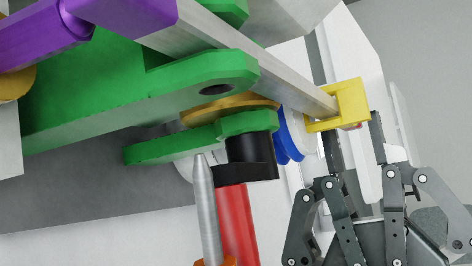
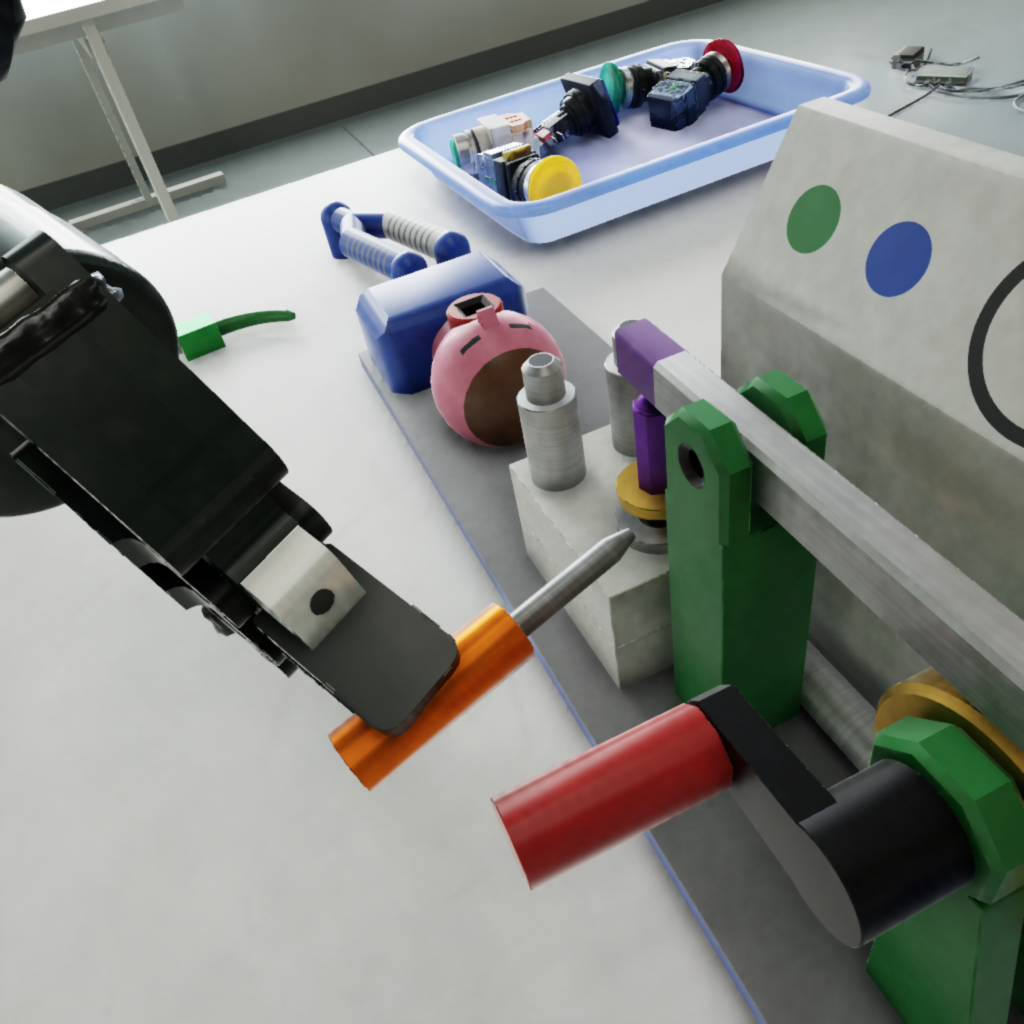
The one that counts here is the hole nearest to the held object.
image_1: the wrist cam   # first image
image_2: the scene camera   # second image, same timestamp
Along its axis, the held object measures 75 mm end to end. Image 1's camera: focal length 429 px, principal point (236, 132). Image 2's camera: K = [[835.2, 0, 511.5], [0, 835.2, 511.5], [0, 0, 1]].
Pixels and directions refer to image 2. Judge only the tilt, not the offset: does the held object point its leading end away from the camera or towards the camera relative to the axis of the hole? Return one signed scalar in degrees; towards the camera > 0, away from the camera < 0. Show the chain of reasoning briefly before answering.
If it were straight, the held object would be seen about 72° from end-on
It's seen about 70° from end-on
Its rear end leans 72 - 70 = 2° towards the camera, so its leading end points away from the camera
Final answer: -2
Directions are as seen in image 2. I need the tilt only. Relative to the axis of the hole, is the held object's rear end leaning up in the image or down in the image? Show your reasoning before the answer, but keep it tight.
Leading end at (630, 533)
50 mm back along its center line: (449, 681)
If it were straight, that would be at (416, 625)
The difference has a component of 64.2 px down in the image
At about 4.94 px/mm, that's 64.2 / 4.94 = 13.0 mm
Its rear end leans asin(13.0 / 50) = 15° that way, so its leading end points up in the image
Final answer: Down
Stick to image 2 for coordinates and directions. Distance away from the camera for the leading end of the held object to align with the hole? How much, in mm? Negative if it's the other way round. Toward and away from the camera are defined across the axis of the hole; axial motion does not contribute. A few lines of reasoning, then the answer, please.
Image 2: leading end at (630, 533), hole at (691, 465)
Image 1: leading end at (199, 153), hole at (216, 89)
Let g be the gap along the axis, d the offset away from image 2's camera, and s the offset downward in image 2
s ≈ 8.3 mm
In image 2 it looks 17.3 mm out along the axis: 0.92 g + 0.4 d - 0.01 s = 17.3
In image 1 it looks -8.1 mm across the axis (right is positive): -0.95 d - 0.32 s = -8.1
Solving: g = 16.4 mm, d = 5.7 mm
Final answer: -5.7
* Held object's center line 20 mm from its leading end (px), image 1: (208, 220)
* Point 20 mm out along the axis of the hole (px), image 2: (608, 500)
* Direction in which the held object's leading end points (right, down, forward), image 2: [0.77, -0.59, 0.25]
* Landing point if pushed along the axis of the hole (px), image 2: (696, 505)
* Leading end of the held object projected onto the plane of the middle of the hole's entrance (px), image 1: (190, 99)
